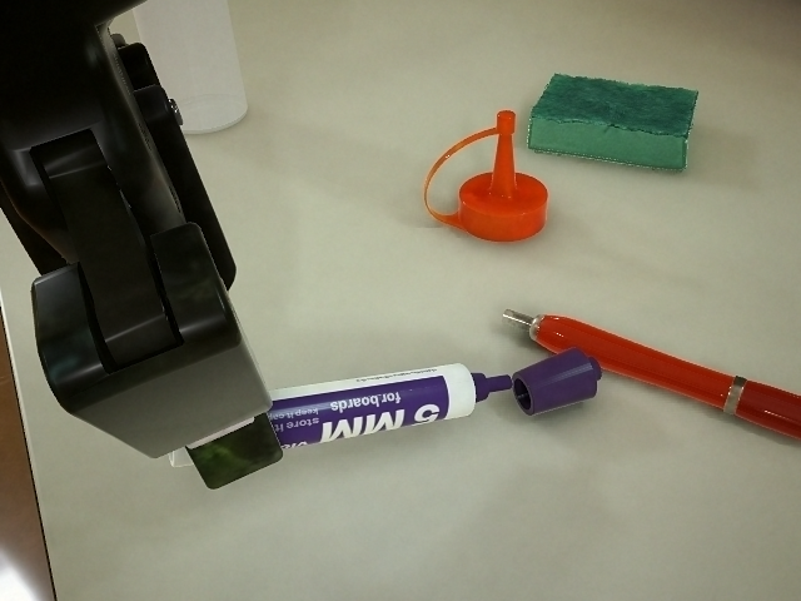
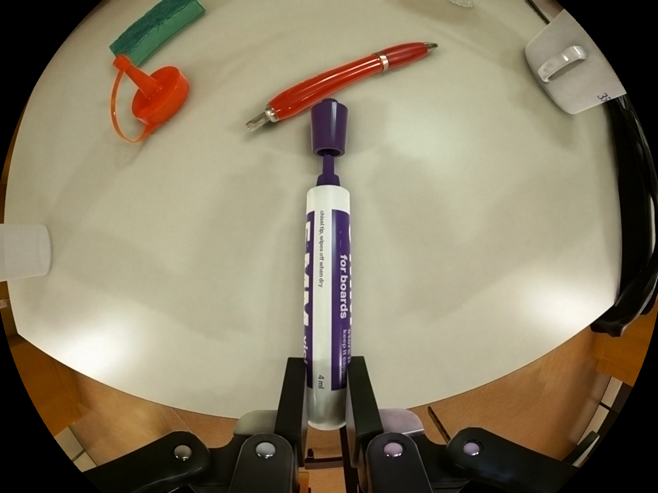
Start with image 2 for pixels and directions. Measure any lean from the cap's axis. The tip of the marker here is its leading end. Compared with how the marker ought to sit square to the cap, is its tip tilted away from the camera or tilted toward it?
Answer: Away from the camera
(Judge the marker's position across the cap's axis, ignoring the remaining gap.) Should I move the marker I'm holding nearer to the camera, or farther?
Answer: I should move it farther.
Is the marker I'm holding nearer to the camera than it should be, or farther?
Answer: It's nearer than it should be.
